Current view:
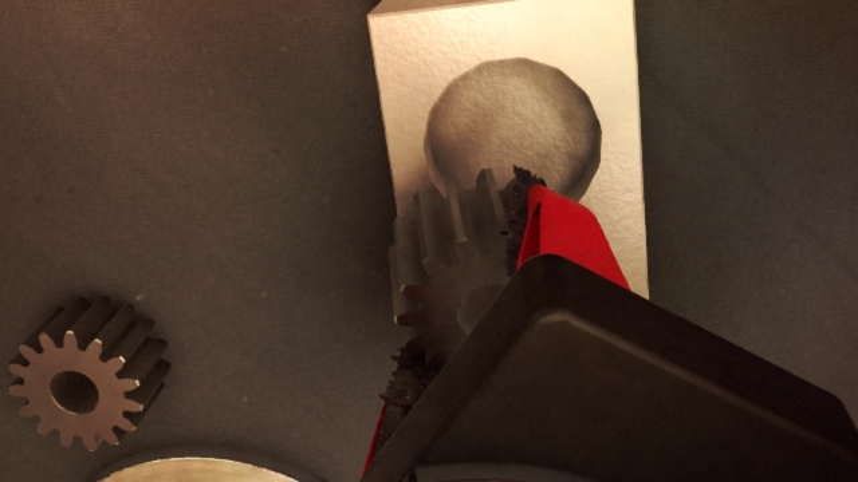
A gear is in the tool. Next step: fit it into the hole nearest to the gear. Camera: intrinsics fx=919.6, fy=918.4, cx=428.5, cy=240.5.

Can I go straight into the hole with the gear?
No. Swing the gear's rear end 11° to the left and 13° nearer to the camera, pivoting on its leading end. Move the gear 6.1 mm to the right and 19.3 mm nearer to the camera. Then slide it straight in.
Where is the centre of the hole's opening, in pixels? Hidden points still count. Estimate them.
(511, 146)
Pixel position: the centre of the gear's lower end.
(477, 243)
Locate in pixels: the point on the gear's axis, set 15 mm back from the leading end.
(486, 282)
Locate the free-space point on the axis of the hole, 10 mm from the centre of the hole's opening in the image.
(511, 158)
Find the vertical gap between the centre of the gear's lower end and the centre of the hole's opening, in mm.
17.8
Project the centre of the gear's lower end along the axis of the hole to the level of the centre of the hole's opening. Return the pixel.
(480, 216)
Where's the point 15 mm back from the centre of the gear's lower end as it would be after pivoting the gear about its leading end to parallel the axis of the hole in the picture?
(474, 268)
